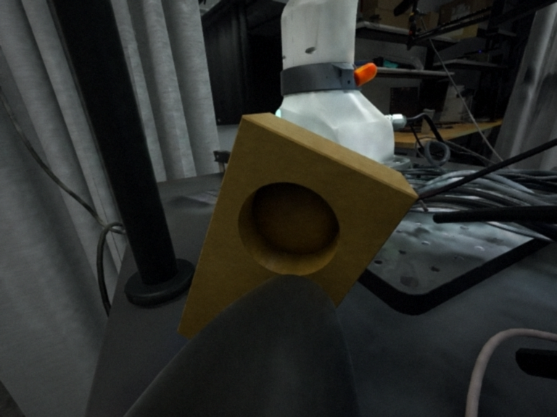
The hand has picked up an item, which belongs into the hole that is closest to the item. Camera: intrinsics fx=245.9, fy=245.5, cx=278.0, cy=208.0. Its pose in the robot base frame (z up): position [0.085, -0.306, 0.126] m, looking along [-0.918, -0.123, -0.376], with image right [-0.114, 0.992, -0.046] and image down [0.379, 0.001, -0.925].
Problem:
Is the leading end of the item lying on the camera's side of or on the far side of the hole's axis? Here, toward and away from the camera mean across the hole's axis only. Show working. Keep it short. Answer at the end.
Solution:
Leading end at (295, 308), hole at (286, 232)
Gap along the axis ≈ 15.1 mm
Pushed straight in, it lands at (303, 277)
Its miss has a component of 35.9 px away from the camera
Scale that way ≈ 2.35 px/mm
Offset = 35.9 / 2.35 = 15.3 mm
Final answer: far side
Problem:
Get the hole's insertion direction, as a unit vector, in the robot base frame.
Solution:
[-0.99, 0.15, 0.00]
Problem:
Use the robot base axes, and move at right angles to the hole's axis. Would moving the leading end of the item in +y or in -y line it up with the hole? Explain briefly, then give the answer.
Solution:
Move right ≈ -11.0 mm, along [0.14, 0.94, -0.31]
Move away from the camera ≈ -15.3 mm, along [-0.05, -0.30, -0.95]
y: -11.0 × 0.94 + -15.3 × -0.3 = -5.8 mm
Final answer: -y
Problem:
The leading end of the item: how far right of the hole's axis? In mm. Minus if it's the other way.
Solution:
11.0
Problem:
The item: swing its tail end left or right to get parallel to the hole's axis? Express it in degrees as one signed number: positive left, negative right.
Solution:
-3
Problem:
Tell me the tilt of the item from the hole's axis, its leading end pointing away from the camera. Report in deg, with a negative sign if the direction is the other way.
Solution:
5
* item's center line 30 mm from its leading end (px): (260, 406)
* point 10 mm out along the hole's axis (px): (278, 247)
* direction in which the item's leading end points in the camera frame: [0.29, -0.27, 0.92]
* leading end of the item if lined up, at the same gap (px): (274, 256)
